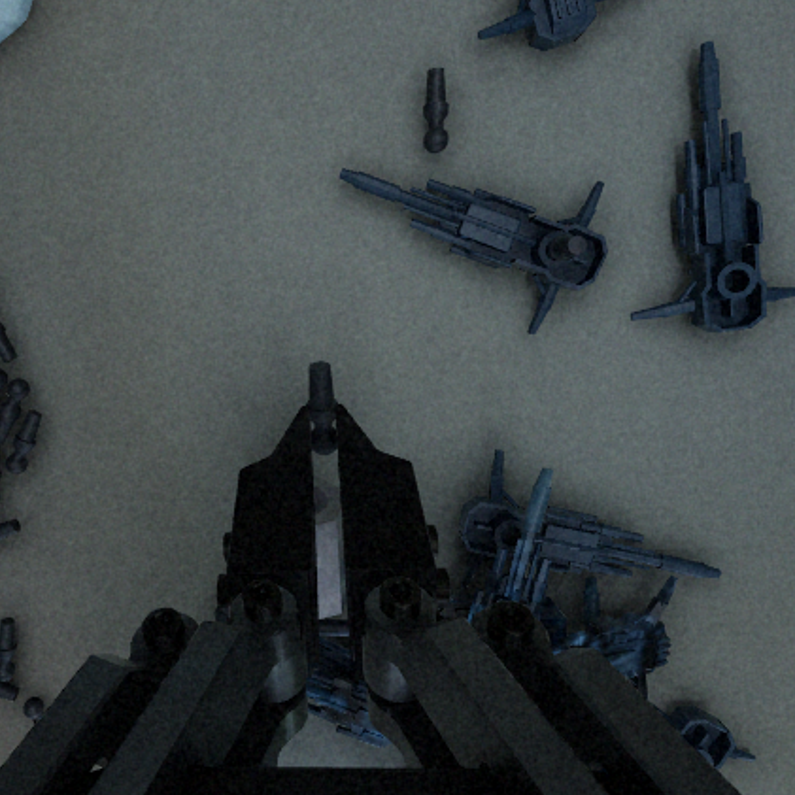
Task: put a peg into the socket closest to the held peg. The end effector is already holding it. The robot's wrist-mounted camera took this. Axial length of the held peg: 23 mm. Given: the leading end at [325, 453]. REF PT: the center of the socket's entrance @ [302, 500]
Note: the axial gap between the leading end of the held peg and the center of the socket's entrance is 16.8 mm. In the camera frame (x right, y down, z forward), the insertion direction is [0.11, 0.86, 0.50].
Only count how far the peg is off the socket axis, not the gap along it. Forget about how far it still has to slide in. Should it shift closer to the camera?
No
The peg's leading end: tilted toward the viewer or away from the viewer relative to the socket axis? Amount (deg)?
1 degree toward
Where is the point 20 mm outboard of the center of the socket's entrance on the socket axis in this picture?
[296, 435]
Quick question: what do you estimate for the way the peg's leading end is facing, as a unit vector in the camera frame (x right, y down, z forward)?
[0.11, 0.87, 0.49]
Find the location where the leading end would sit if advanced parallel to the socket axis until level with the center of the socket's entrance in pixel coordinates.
[328, 508]
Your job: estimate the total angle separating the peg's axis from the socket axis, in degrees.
1
